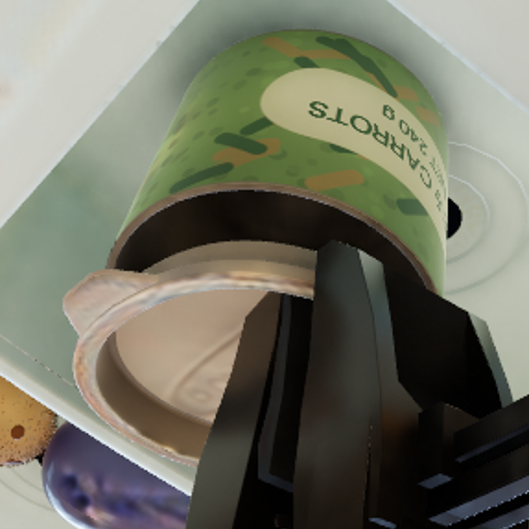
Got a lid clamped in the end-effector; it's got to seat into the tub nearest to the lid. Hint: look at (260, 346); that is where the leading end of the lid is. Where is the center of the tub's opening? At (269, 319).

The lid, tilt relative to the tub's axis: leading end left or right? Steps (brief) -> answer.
Leading end at (260, 346)
10 mm back along its center line: (254, 393)
If it were straight, that would be at (249, 387)
The difference has a component of 5.9 px right
At about 5.96 px/mm, that's 5.9 / 5.96 = 1.0 mm
Its rear end leans asin(1.0 / 10) = 6° that way, so its leading end points left
Final answer: Left

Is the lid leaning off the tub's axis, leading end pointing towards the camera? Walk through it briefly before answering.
If it were straight, the lid would be seen about 47° from end-on
It's seen about 55° from end-on
Its rear end leans 55 - 47 = 8° away from the camera, so its leading end points towards the camera
Final answer: Yes

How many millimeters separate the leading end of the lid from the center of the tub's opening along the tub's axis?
7.1 mm

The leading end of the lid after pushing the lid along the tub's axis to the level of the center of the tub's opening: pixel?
(267, 319)
